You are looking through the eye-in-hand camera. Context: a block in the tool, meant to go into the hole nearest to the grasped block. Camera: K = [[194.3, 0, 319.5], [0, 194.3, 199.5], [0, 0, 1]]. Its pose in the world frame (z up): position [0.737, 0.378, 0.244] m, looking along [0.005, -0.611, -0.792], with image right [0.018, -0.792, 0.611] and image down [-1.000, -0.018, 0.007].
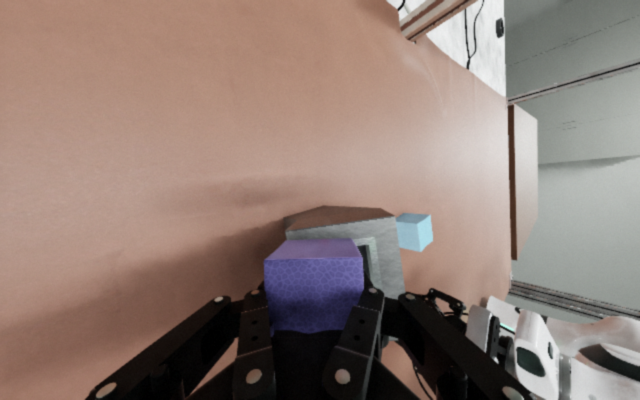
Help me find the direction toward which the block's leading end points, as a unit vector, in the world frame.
[-0.01, -0.65, -0.76]

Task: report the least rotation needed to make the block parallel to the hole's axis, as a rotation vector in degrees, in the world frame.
[-3, -4, 3]

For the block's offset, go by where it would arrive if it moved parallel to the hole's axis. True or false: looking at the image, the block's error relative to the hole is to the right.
False

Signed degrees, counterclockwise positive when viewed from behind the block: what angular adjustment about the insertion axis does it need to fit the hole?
+6

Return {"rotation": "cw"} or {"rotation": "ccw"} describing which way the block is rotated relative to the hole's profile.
{"rotation": "cw"}

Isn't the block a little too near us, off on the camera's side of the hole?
Yes

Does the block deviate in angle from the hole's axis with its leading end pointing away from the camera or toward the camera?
Away

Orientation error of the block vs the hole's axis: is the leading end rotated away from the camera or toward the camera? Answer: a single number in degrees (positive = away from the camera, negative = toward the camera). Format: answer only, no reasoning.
5

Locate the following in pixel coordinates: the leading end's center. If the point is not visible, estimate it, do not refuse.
(319, 272)

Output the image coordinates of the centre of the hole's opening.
(339, 282)

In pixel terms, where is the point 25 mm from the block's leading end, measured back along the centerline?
(318, 284)

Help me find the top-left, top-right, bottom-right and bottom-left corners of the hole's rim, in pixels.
(300, 252), (369, 244), (378, 312), (311, 317)

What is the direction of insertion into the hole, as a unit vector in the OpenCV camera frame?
[0.10, -0.07, 0.99]

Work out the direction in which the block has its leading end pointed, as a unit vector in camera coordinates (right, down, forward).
[0.05, 0.02, 1.00]

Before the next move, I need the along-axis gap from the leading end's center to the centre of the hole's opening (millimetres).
4.4

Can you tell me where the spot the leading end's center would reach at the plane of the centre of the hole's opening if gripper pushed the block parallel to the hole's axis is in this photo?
(320, 270)

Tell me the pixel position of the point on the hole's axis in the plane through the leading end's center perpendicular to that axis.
(339, 284)

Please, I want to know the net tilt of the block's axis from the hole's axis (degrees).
6
